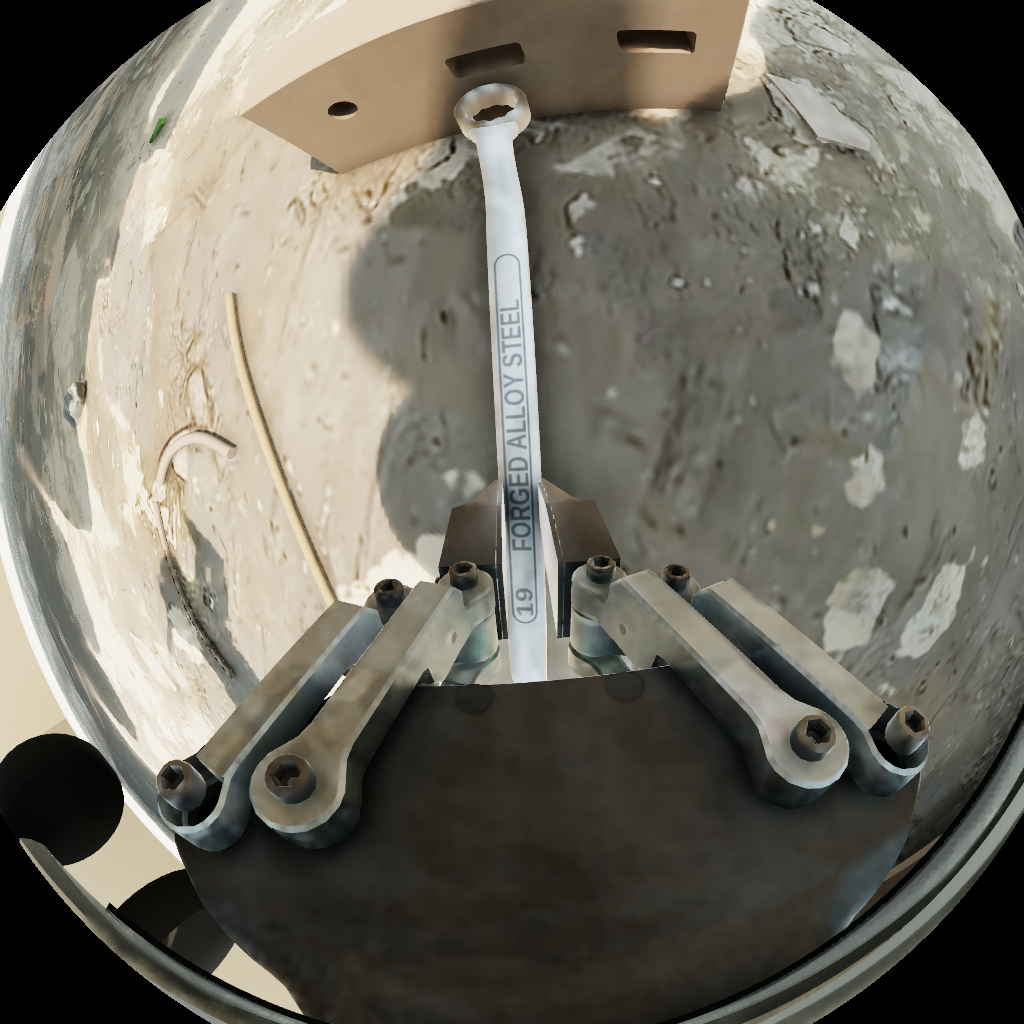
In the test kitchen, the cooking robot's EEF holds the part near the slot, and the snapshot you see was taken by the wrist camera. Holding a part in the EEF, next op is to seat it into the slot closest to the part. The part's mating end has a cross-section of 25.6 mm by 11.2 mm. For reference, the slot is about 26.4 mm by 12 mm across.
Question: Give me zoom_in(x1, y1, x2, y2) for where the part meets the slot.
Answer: zoom_in(360, 0, 670, 310)
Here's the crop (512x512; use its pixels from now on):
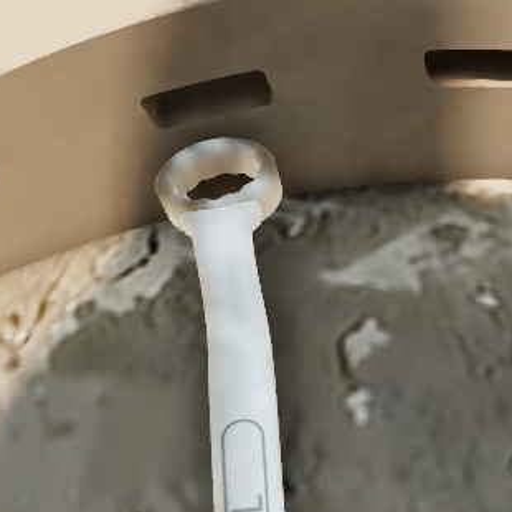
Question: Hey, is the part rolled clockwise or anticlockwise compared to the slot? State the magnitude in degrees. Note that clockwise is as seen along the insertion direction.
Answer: Clockwise, 5°
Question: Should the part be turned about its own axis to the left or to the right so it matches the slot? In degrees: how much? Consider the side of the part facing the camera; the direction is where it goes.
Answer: Left, 5°
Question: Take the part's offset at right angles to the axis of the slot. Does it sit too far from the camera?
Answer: Yes.
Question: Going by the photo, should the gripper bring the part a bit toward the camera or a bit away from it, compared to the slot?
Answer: A bit toward the camera, 14.0 mm.
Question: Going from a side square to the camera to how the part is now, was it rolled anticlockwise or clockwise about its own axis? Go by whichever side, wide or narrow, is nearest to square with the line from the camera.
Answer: Anticlockwise
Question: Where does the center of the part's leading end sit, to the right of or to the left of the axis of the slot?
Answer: Right
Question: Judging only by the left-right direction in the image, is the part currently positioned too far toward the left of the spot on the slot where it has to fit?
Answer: No
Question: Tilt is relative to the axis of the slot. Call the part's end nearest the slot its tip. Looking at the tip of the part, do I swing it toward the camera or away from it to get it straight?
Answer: Toward
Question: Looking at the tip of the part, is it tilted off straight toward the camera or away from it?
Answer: Away
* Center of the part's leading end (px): (217, 152)
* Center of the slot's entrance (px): (207, 99)
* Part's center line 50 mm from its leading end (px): (225, 307)
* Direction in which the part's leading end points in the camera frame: [-0.05, -0.98, -0.17]
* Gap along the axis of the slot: 5.1 mm
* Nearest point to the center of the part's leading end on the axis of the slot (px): (208, 112)
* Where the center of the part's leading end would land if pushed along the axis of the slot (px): (216, 138)
